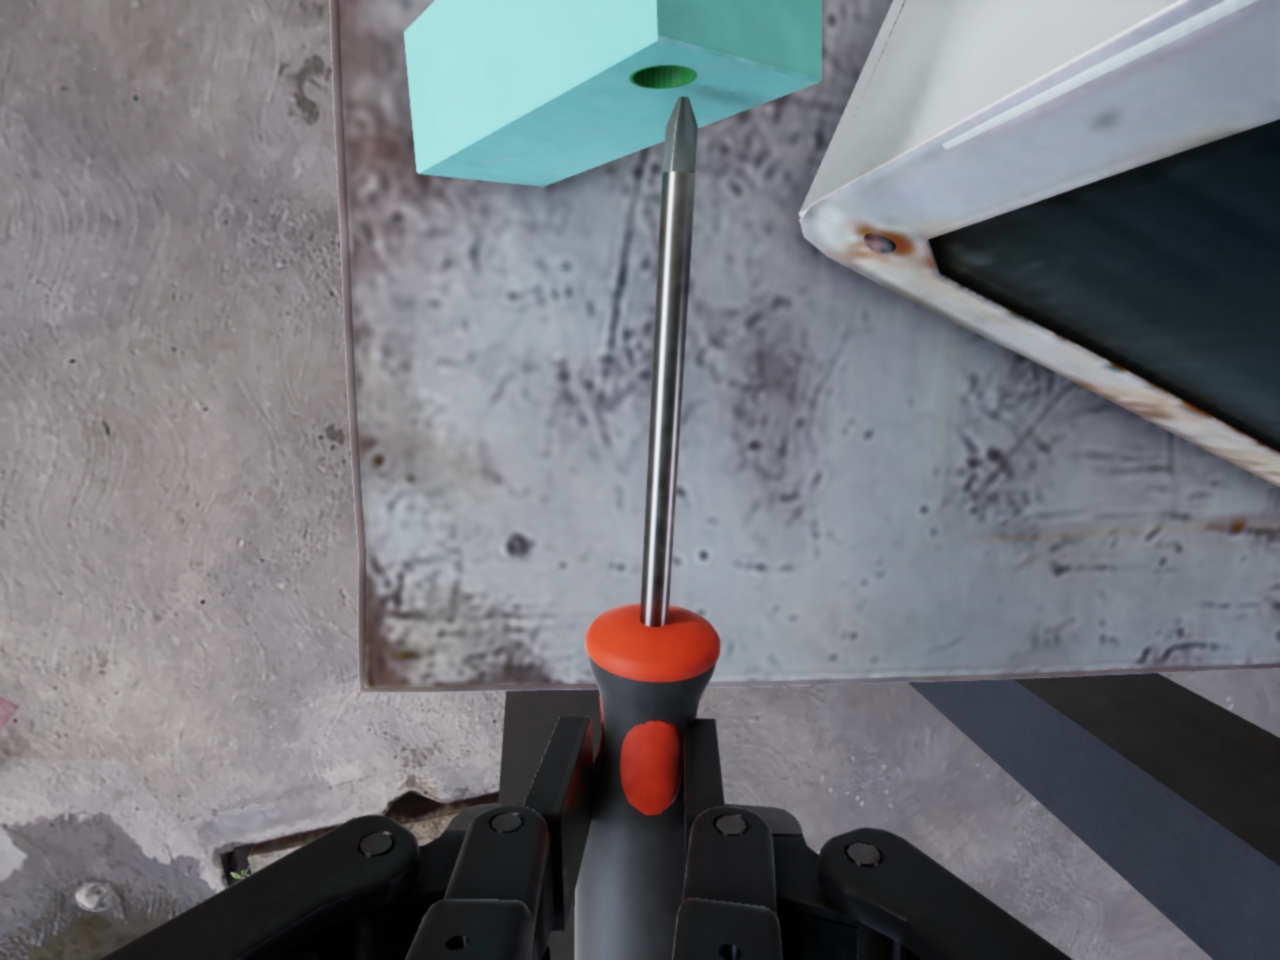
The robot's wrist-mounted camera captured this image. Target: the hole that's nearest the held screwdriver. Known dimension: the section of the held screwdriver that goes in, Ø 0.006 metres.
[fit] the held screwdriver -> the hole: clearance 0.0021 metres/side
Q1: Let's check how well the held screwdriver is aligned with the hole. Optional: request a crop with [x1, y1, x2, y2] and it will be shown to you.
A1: [590, 30, 790, 230]
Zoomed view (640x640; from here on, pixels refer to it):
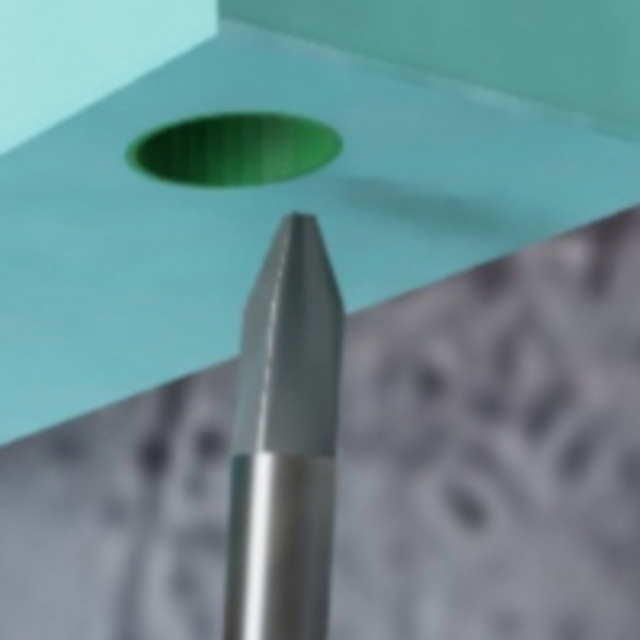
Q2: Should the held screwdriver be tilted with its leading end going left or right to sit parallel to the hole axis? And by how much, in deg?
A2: 5° left
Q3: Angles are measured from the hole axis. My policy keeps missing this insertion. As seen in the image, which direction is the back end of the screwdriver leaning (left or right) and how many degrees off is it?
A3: Left, 5 degrees
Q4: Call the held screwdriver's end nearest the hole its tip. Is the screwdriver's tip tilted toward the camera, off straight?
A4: Yes.
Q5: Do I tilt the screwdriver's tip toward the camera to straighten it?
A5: No.
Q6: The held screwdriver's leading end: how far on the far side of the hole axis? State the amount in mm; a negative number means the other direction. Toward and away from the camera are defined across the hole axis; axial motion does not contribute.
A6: 3.1
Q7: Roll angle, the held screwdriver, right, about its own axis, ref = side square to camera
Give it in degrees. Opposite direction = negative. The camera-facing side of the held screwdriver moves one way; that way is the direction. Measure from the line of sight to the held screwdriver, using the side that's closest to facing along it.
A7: 24
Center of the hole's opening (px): (233, 151)
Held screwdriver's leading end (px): (298, 215)
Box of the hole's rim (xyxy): [135, 115, 333, 185]
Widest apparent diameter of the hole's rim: 198 px
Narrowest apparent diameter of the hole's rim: 69 px
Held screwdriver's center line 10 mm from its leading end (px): (287, 420)
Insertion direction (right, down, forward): [-0.04, -0.98, -0.19]
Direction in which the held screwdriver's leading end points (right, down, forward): [0.05, -0.96, -0.27]
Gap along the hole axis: 2.3 mm
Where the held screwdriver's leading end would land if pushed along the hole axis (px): (297, 168)
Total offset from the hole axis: 4.5 mm
